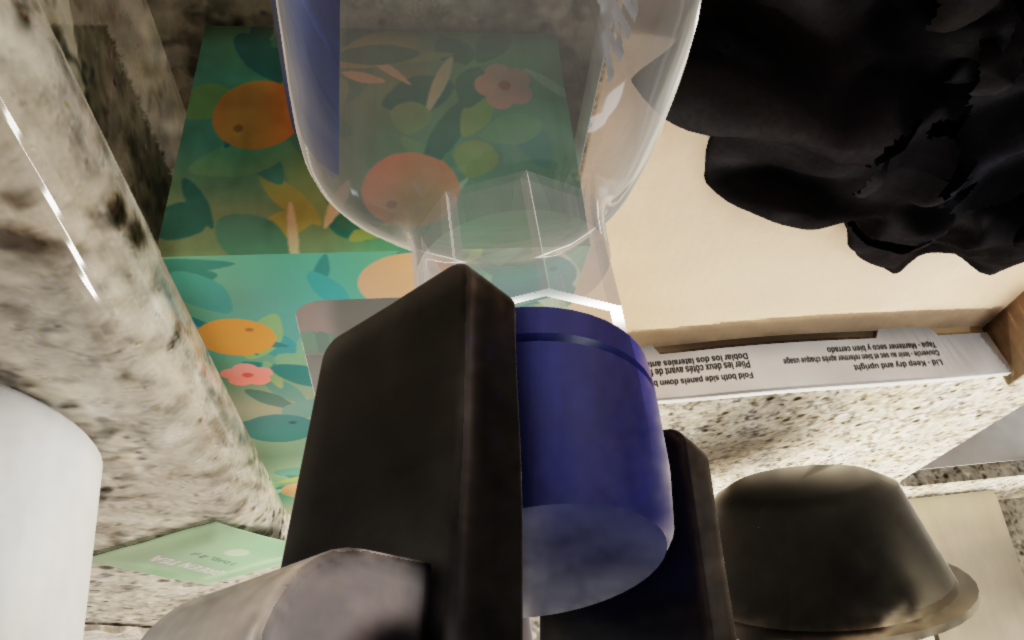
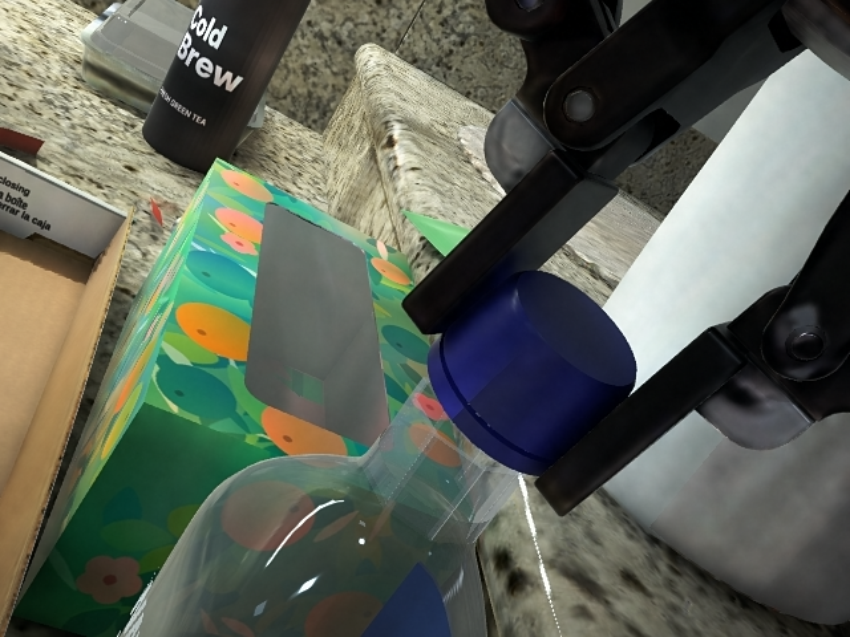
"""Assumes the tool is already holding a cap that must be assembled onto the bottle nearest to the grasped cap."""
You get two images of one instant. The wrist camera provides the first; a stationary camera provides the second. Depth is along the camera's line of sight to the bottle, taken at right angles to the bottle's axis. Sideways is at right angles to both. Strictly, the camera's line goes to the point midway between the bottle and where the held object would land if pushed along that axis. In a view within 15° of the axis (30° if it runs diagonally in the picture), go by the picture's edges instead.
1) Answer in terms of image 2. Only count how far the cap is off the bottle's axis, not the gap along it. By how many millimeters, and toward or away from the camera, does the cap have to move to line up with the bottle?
2 mm toward the camera.
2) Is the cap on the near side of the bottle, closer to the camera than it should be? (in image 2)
No
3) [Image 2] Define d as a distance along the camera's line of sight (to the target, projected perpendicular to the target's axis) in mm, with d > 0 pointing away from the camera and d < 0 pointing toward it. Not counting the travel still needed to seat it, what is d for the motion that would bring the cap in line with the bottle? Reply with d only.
-2
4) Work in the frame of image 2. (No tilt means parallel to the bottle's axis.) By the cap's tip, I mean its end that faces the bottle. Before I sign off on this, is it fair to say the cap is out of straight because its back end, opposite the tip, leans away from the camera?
No
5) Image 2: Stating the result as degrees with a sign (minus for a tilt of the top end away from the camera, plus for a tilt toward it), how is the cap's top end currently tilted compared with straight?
+9°
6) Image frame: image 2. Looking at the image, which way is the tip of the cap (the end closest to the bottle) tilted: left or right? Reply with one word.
left
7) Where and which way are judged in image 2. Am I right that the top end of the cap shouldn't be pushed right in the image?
Yes
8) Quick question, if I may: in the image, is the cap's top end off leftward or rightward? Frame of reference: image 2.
It is off 7° rightward.
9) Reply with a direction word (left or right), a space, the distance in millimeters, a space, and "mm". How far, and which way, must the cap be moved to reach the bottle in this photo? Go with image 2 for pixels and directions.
left 1 mm
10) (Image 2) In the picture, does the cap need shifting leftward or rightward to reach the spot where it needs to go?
It needs shifting leftward.
